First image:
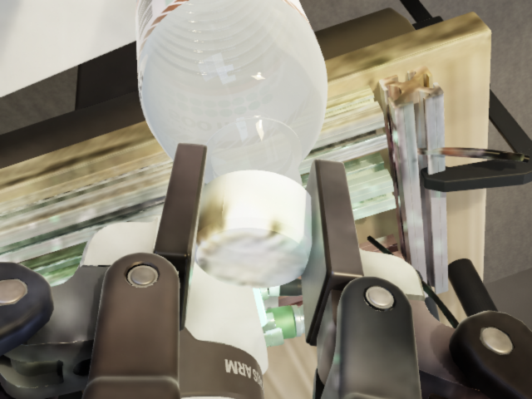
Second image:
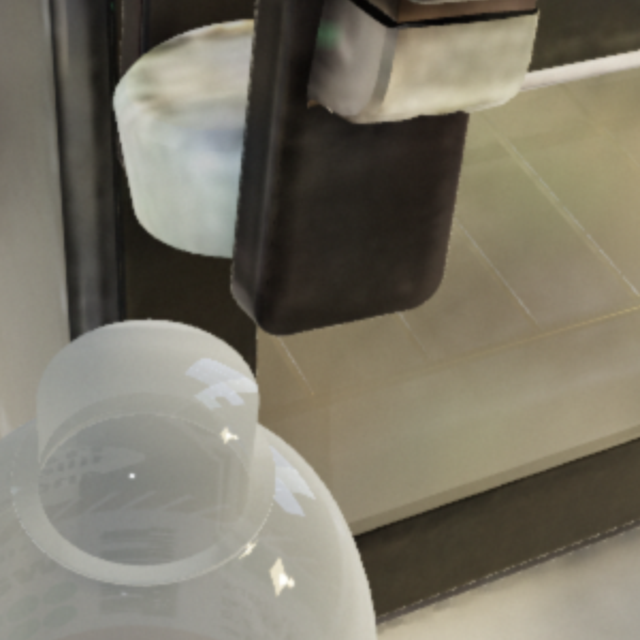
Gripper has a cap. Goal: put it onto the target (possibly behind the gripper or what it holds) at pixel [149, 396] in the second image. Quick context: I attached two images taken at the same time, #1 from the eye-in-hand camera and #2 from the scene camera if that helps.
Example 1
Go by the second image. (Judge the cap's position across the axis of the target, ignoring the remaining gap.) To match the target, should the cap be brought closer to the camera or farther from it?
Closer
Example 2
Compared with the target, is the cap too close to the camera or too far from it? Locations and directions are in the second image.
Too far
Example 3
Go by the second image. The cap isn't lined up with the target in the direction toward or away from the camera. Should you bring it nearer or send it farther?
Nearer
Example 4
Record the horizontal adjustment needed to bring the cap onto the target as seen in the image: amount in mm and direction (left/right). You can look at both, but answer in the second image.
10.1 mm left
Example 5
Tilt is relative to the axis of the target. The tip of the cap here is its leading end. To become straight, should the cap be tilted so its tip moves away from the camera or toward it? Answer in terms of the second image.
It should be tilted so its tip moves away from the camera.
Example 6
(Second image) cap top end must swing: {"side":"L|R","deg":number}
{"side":"R","deg":11}
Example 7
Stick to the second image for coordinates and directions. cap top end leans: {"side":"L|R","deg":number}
{"side":"L","deg":11}
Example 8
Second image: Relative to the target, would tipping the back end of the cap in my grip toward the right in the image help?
Yes
